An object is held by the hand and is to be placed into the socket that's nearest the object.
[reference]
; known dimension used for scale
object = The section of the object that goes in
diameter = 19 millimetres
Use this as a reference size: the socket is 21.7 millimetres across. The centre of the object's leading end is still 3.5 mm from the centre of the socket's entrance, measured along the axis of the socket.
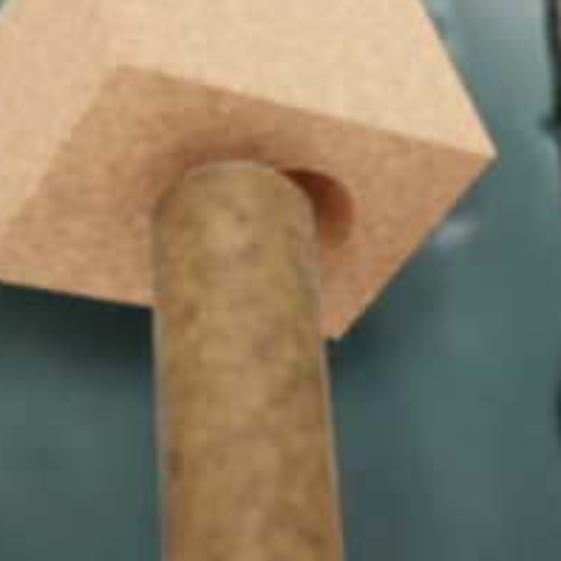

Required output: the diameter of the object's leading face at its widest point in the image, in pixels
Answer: 139
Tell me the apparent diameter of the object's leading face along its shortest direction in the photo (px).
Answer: 93
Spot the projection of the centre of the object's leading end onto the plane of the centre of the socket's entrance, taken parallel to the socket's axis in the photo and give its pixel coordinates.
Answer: (223, 179)
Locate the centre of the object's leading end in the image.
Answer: (230, 201)
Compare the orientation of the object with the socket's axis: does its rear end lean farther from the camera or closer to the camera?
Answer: closer
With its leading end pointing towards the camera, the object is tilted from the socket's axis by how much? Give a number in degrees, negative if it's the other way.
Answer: -3
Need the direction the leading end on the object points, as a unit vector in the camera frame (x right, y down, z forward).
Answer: [-0.03, -0.61, 0.79]
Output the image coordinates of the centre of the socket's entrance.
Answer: (271, 229)
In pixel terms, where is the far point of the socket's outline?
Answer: (287, 279)
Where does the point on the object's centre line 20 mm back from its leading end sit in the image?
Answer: (240, 344)
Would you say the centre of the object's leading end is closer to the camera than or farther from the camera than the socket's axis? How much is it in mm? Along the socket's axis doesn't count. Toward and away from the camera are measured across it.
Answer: 12.0 mm closer
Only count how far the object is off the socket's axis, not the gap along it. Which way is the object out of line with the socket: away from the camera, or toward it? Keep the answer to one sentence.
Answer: It is out of line toward the camera.
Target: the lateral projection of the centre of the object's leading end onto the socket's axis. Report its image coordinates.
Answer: (278, 251)
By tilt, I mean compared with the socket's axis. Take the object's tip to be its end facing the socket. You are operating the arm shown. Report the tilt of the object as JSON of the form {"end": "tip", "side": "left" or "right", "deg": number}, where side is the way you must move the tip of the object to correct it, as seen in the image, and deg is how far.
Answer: {"end": "tip", "side": "left", "deg": 10}
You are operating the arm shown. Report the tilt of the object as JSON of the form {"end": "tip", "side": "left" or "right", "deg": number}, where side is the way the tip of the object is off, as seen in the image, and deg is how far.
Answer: {"end": "tip", "side": "right", "deg": 10}
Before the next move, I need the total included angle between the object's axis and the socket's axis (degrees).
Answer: 10
